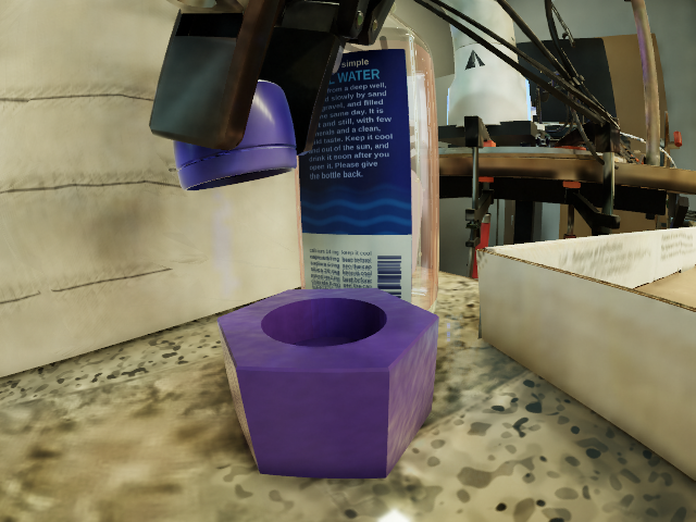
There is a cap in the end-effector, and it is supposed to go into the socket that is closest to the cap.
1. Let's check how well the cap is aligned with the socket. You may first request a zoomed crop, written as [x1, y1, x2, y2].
[80, 0, 470, 390]
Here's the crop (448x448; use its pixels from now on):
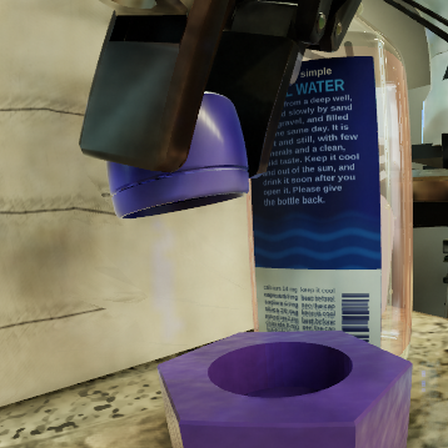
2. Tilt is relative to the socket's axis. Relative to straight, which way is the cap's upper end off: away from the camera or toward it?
Its upper end is off away from the camera.
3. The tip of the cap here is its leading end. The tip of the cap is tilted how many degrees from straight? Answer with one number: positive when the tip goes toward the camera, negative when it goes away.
+2°
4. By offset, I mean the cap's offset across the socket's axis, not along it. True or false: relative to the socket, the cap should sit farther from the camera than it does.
False
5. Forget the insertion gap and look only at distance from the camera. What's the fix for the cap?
Move it toward the camera.
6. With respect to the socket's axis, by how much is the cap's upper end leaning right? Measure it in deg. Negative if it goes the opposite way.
-7
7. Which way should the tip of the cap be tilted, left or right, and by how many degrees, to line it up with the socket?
Left, 7 degrees
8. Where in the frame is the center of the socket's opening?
[279, 365]
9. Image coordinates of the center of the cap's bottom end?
[183, 205]
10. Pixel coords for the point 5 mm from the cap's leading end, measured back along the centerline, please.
[179, 183]
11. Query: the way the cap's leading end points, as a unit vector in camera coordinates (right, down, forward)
[0.16, 0.97, 0.21]
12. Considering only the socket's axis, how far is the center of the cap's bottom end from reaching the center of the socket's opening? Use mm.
36.4 mm
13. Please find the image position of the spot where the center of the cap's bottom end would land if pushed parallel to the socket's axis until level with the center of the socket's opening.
[197, 363]
